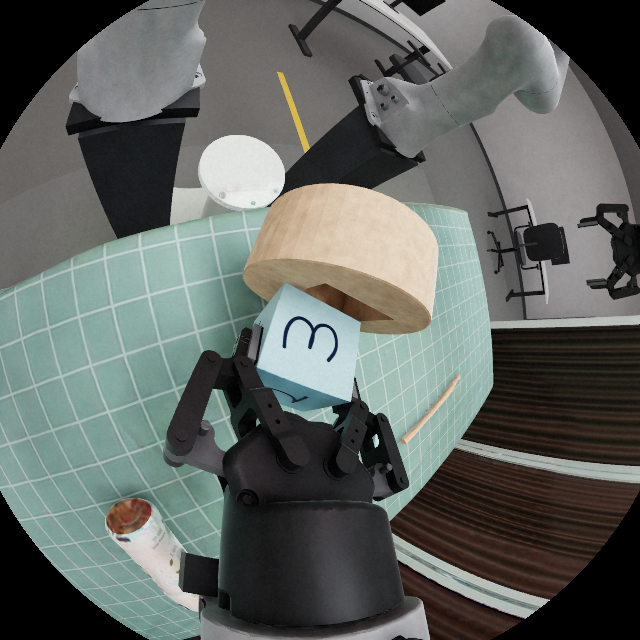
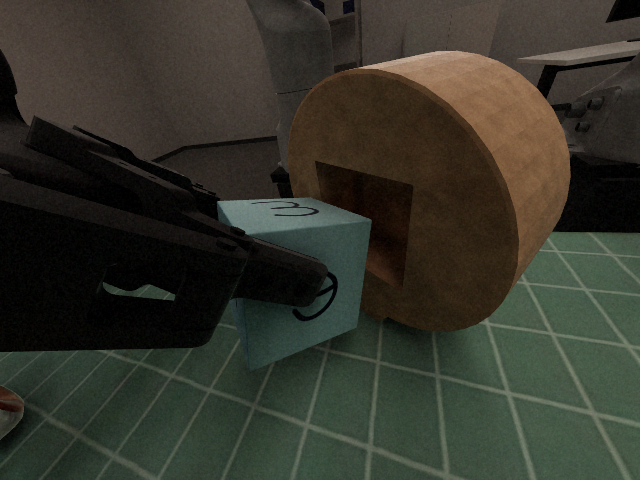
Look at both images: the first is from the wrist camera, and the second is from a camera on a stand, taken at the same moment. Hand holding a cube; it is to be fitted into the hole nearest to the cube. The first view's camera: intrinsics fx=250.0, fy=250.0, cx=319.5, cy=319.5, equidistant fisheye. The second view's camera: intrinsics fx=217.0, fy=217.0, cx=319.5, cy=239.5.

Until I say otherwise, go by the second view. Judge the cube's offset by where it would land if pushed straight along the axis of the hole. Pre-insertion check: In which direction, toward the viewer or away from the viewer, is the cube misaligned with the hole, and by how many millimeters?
Away from the viewer, 24.2 mm
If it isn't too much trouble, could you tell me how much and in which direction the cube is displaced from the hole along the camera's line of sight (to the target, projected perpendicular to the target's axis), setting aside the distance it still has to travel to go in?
24.2 mm away from the camera
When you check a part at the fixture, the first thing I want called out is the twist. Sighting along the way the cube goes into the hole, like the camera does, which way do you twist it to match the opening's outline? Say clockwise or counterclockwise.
clockwise
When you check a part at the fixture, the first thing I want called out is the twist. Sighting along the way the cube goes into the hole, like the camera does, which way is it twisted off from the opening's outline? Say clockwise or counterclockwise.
counterclockwise
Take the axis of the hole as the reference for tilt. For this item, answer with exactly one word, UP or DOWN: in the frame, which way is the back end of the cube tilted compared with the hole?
UP
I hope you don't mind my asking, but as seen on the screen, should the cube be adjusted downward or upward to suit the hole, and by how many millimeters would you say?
Upward, 7.3 mm
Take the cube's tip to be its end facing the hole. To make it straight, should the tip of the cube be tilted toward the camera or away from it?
The tip should be tilted 8° toward the camera.
